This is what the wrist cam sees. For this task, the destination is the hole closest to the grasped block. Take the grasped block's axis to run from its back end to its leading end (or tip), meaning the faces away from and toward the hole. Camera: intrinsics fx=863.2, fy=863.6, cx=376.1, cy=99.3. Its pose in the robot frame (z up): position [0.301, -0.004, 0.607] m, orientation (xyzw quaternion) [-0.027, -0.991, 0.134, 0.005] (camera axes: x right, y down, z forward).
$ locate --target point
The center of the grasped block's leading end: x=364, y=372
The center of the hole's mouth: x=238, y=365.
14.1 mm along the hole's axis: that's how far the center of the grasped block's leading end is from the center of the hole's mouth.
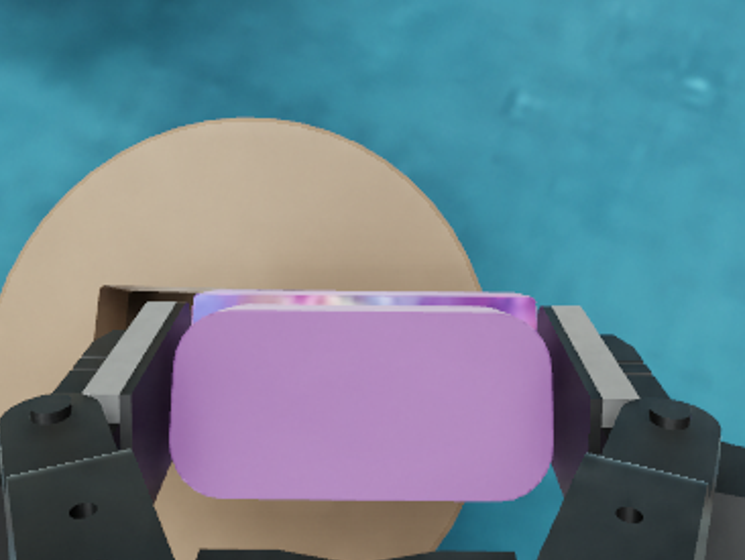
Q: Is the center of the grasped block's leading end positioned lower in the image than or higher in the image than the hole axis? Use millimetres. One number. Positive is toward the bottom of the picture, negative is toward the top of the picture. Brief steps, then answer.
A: Leading end at x=364, y=372, hole at x=238, y=365
Gap along the axis ≈ 14.1 mm
Pushed straight in, it lands at x=365, y=369
Its miss has a component of 3.9 px toward the bottom of the picture
Scale that way ≈ 4.91 px/mm
Offset = 3.9 / 4.91 = 0.8 mm
Final answer: 0.8
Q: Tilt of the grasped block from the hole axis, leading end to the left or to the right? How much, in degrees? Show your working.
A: Leading end at x=364, y=372
30 mm back along its center line: x=362, y=394
If it were straight, that would be at x=362, y=379
The difference has a component of 0.3 px to the left
At about 6.12 px/mm, that's 0.3 / 6.12 = 0.0 mm
Its back end leans asin(0.0 / 30) = 0° that way
Final answer: 0 deg
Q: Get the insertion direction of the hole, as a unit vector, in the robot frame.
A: [0.00, 0.00, -1.00]
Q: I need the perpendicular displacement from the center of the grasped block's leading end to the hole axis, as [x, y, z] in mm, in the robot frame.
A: [27.0, -2.3, 0.0]
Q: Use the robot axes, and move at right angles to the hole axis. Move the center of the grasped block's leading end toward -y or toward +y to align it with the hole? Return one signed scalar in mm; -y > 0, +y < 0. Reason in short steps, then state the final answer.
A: Move to the right ≈ -27.1 mm, along [-1.00, 0.05, 0.00]
Move toward the bottom of the picture ≈ -0.8 mm, along [0.05, 1.00, 0.00]
y: -27.1 × 0.05 + -0.8 × 1.0 = -2.2 mm
Final answer: 2.2
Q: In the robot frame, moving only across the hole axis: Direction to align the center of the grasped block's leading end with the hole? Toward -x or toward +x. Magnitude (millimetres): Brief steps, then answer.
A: Move to the right ≈ -27.1 mm, along [-1.00, 0.05, 0.00]
Move toward the bottom of the picture ≈ -0.8 mm, along [0.05, 1.00, 0.00]
x: -27.1 × -1.0 + -0.8 × 0.05 = 27.1 mm
Final answer: +x, 27.1 mm
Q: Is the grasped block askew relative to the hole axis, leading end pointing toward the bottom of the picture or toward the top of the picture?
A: Up
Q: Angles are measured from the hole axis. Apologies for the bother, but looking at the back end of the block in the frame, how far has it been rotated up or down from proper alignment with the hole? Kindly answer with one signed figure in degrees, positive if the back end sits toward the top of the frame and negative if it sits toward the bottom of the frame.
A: -5°
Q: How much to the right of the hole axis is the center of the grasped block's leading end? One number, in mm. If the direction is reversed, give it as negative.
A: 27.1
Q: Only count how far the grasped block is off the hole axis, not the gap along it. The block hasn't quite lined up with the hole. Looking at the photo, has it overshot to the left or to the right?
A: It has overshot to the right.
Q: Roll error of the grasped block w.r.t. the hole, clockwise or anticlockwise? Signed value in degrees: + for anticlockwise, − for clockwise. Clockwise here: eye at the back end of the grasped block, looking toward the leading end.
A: 1
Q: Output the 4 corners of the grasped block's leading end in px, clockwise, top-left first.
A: x=211, y=289, x=519, y=292, x=523, y=457, x=203, y=454
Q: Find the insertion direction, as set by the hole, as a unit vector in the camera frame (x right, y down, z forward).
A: [0.00, 0.27, 0.96]
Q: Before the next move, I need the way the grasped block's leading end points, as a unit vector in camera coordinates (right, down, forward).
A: [0.00, 0.19, 0.98]
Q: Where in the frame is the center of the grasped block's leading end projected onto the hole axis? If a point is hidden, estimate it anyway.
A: x=227, y=368
